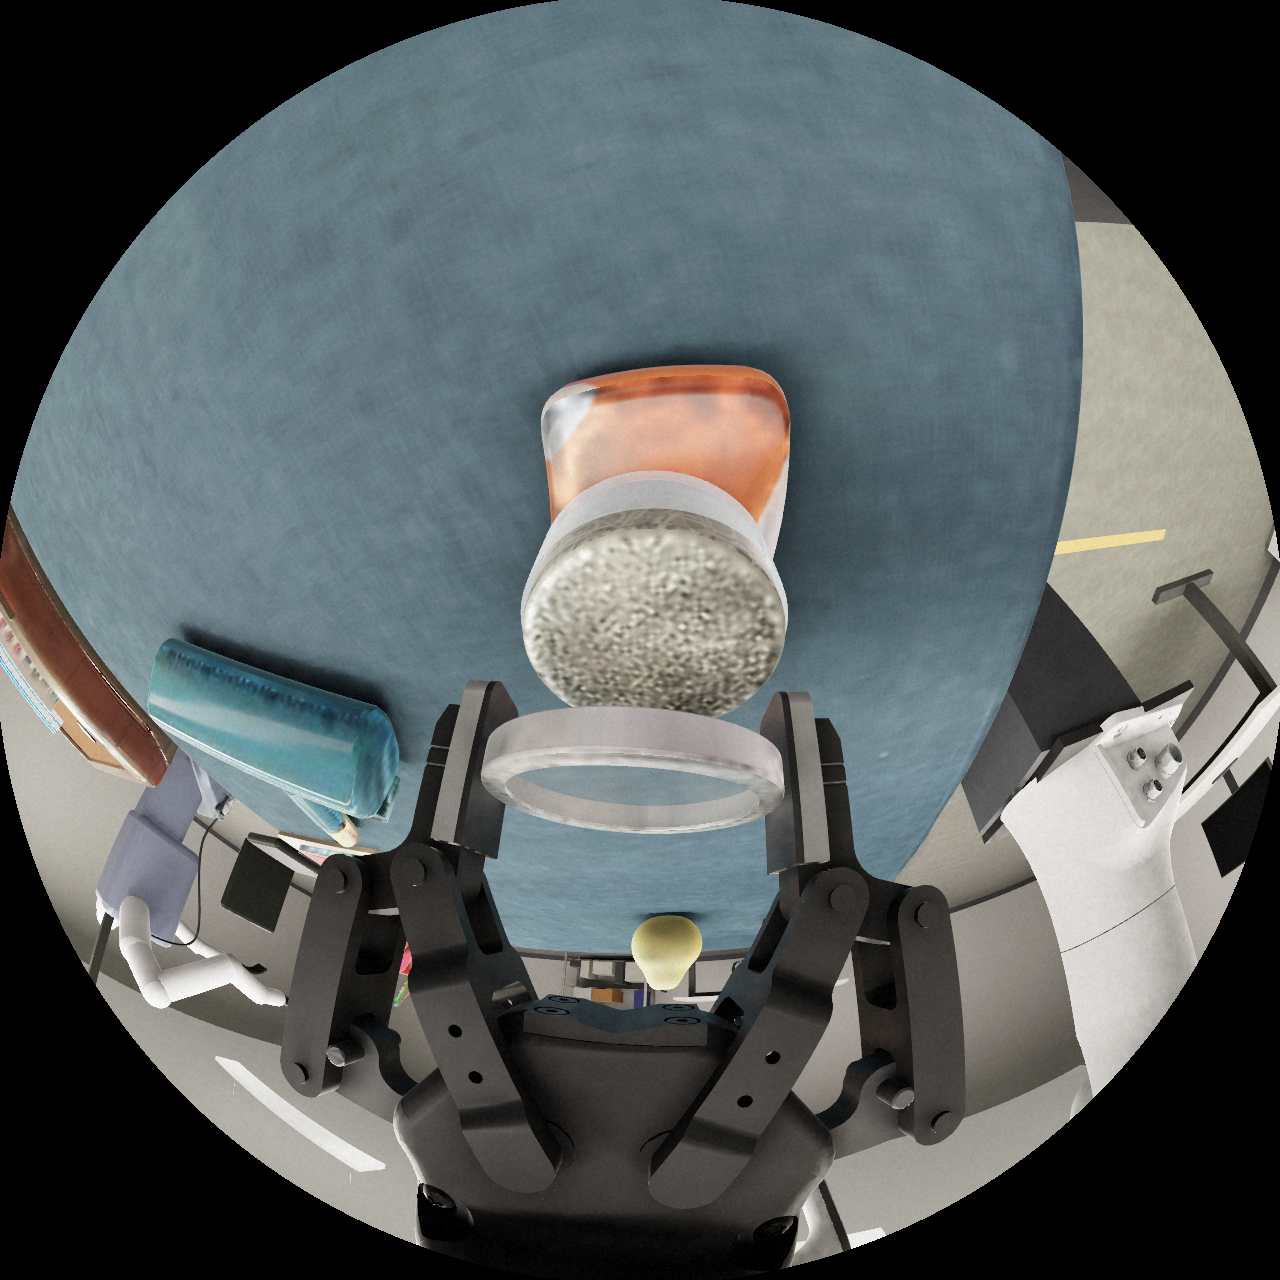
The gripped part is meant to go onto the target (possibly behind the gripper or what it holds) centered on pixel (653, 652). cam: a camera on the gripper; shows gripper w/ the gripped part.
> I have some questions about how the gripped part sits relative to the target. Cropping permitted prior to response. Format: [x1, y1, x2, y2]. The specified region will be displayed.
[370, 370, 900, 900]
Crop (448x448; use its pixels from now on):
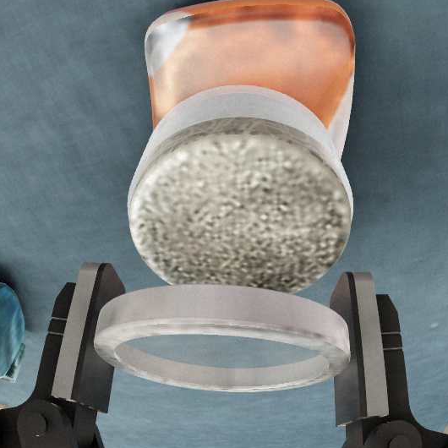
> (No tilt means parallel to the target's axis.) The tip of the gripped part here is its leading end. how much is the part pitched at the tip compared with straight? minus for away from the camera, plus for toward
+13°
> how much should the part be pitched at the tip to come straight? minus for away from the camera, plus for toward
-13°
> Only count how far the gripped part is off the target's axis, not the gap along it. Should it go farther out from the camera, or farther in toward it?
Farther in toward the camera, 18.8 mm.
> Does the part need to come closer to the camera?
Yes.
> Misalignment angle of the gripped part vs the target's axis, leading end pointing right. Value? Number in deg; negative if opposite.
1
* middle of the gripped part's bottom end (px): (222, 339)
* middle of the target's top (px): (239, 238)
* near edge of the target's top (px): (244, 136)
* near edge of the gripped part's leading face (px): (222, 283)
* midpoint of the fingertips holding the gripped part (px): (225, 288)
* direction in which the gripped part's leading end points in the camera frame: [0.05, -0.81, 0.58]
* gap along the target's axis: 17.2 mm
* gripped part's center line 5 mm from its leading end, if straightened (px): (221, 356)
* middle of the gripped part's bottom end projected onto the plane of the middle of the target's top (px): (225, 287)
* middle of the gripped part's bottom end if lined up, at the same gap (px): (237, 293)
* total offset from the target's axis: 19.1 mm
